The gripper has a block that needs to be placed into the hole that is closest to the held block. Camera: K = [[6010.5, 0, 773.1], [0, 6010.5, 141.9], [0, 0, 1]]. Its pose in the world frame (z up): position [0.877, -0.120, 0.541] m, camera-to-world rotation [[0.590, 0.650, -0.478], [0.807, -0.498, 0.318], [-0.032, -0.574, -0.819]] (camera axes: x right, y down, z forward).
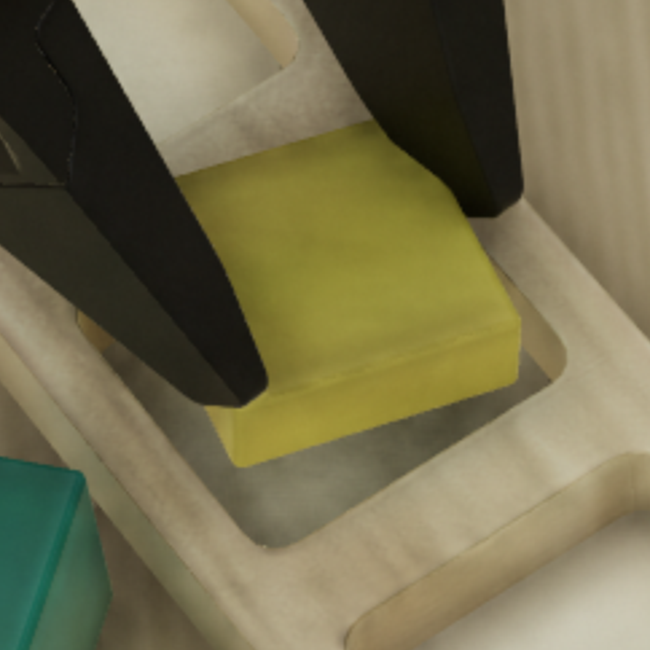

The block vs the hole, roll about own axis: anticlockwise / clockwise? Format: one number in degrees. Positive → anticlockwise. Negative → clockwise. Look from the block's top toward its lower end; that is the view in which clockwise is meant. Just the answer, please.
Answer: -12

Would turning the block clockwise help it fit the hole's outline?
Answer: No.

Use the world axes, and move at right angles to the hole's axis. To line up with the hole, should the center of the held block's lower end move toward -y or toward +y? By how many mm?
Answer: 0.1 mm -y

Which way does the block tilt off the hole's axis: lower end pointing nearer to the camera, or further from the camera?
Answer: Nearer

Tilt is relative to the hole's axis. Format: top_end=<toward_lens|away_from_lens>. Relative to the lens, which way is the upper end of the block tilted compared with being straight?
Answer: top_end=away_from_lens

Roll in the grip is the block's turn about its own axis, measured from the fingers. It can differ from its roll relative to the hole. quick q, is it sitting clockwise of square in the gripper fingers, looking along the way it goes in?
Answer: yes

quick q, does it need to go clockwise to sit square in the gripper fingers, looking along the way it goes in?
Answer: no

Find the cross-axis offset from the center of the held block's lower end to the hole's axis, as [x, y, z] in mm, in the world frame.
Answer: [-0.7, -0.1, 0.0]

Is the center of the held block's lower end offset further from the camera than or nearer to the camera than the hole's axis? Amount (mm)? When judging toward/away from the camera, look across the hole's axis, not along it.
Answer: 0.6 mm nearer

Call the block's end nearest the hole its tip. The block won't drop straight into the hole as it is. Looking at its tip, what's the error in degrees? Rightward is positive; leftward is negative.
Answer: -7°

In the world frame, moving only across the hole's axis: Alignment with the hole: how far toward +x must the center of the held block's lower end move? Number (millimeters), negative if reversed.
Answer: -0.7

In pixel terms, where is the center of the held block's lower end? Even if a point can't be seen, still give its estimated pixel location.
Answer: (322, 319)

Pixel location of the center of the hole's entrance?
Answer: (320, 334)

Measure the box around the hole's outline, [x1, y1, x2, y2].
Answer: [60, 118, 583, 561]

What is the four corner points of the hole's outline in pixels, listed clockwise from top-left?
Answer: (60, 305), (372, 118), (583, 363), (266, 561)

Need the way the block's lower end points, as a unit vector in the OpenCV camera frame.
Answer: [-0.07, 0.65, 0.75]

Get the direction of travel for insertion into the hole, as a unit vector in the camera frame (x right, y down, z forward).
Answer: [0.03, 0.57, 0.82]

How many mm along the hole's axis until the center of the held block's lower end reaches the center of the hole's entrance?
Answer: 3.6 mm

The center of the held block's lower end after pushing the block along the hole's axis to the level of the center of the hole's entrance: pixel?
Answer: (325, 338)
